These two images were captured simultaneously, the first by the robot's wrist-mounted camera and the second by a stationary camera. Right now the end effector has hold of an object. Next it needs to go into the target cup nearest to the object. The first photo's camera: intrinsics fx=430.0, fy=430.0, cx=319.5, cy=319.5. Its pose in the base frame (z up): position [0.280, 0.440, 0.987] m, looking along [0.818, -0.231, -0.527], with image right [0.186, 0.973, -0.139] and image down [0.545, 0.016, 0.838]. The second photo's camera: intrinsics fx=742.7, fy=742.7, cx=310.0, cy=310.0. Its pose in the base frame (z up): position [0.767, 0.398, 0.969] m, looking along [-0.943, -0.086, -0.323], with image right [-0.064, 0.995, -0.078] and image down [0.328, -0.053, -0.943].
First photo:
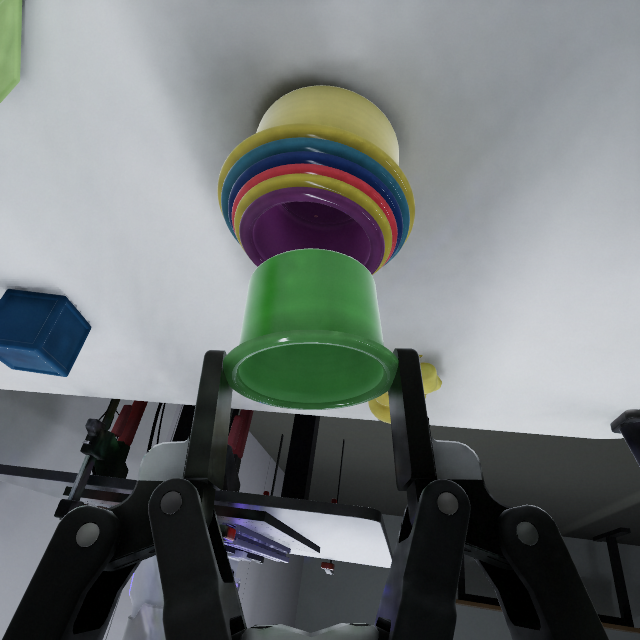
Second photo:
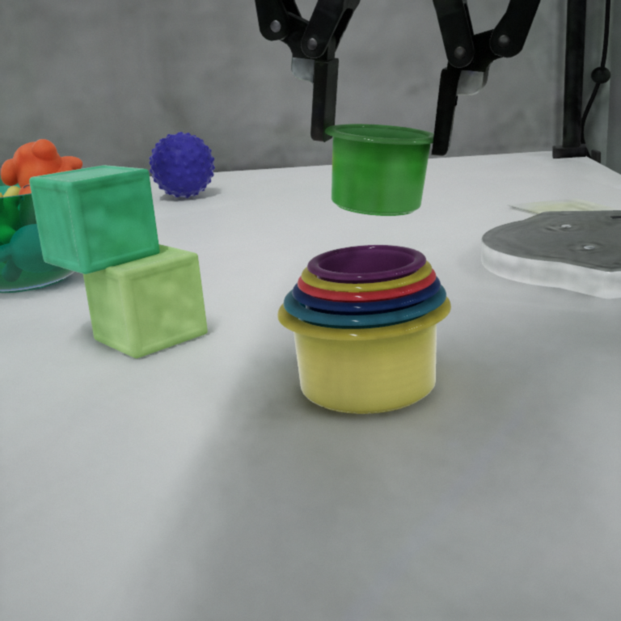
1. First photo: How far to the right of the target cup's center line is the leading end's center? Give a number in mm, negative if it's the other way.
3
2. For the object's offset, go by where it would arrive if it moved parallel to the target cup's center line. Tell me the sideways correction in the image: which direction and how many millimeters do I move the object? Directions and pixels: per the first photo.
Left, 3 mm
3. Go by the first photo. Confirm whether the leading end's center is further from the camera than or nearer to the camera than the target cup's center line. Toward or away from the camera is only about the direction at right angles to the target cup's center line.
Nearer
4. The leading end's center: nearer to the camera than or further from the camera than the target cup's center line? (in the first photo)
Nearer
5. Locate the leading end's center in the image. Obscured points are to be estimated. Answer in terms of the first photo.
(312, 285)
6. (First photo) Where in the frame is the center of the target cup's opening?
(310, 249)
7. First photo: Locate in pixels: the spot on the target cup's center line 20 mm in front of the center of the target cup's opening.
(302, 288)
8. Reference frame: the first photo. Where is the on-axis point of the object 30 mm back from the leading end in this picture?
(311, 361)
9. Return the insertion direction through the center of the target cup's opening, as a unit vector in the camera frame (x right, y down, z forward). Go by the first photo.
[0.14, -0.84, 0.53]
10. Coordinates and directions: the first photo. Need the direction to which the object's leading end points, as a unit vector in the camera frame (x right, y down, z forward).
[0.00, -0.85, 0.53]
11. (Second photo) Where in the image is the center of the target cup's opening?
(366, 258)
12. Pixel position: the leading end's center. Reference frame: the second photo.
(375, 206)
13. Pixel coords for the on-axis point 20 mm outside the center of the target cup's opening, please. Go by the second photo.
(363, 219)
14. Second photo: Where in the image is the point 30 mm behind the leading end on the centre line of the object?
(381, 145)
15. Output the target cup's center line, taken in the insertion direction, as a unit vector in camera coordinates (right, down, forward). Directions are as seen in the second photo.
[0.08, 0.94, 0.32]
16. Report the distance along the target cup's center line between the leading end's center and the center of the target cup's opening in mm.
24 mm
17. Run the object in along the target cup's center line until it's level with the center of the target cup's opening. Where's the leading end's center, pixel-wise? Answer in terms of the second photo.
(377, 253)
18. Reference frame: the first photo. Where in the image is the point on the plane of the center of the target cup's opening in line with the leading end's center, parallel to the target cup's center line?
(321, 235)
